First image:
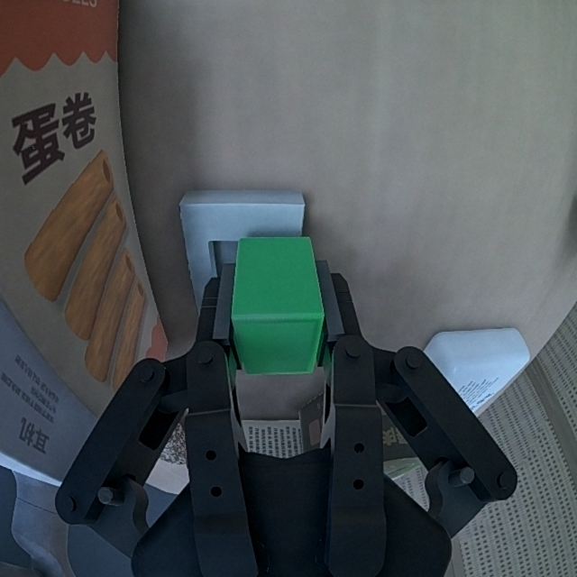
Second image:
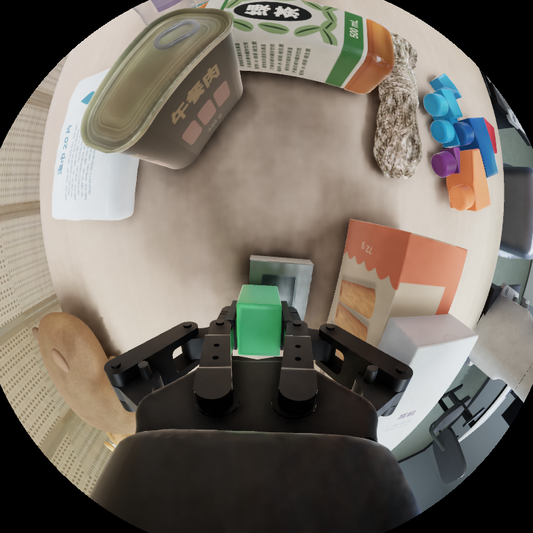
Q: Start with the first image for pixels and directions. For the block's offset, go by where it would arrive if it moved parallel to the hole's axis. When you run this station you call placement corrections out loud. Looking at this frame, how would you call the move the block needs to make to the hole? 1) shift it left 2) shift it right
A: 1
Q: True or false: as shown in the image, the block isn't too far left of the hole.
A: True
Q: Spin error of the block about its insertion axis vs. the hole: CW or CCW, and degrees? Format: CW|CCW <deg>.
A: CCW 3
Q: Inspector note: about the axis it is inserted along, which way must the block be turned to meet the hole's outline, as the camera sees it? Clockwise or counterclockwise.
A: clockwise
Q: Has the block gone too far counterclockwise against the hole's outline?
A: Yes
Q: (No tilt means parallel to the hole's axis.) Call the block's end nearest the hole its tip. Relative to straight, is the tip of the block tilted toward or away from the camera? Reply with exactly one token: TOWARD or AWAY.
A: TOWARD
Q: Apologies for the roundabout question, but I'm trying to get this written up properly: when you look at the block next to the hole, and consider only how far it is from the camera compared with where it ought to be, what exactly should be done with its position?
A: Move it farther from the camera
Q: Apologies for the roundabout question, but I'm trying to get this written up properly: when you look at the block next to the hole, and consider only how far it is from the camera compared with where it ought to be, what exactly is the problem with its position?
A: It's too close to the camera
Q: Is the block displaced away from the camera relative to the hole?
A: No
